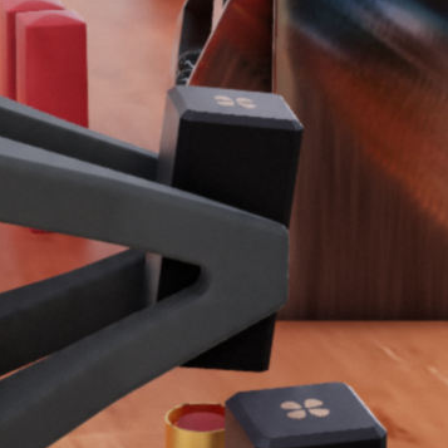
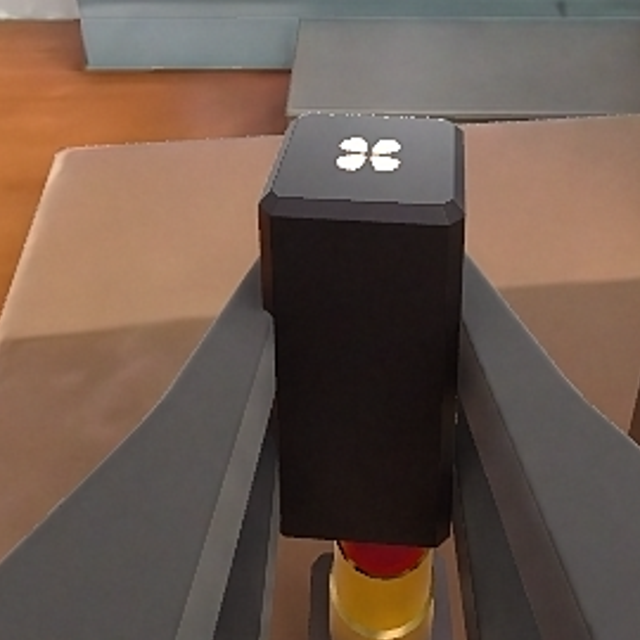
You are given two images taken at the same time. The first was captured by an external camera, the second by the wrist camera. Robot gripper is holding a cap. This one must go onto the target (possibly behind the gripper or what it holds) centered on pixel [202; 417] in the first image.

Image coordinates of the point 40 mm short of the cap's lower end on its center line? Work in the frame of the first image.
(232, 124)

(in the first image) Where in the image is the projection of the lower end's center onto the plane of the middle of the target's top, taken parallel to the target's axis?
(201, 411)

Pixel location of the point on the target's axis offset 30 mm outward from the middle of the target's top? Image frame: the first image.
(203, 254)

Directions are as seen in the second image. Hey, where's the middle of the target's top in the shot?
(384, 525)

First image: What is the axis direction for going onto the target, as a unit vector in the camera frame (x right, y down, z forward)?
[-0.02, 0.95, 0.32]

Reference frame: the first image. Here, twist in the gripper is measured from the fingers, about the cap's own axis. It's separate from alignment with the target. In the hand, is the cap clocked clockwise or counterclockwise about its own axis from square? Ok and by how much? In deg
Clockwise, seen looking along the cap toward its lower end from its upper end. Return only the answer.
clockwise, 7°

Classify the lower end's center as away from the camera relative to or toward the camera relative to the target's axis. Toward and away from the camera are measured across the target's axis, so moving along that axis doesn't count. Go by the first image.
away

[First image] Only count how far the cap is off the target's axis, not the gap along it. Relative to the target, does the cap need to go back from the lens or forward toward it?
Forward toward the lens, 2 mm.

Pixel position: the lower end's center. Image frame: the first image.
(201, 347)

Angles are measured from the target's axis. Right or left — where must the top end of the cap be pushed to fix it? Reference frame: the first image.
It must be pushed to the left.

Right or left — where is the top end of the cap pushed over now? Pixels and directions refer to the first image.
It is pushed over to the right.

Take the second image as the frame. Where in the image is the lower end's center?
(368, 464)

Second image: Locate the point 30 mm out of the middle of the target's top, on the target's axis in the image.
(390, 366)

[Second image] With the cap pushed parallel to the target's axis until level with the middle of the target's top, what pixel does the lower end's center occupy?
(366, 523)

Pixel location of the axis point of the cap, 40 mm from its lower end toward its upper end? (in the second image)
(369, 185)

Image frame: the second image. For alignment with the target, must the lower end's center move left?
no

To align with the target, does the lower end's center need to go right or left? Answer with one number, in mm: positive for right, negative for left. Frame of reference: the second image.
2
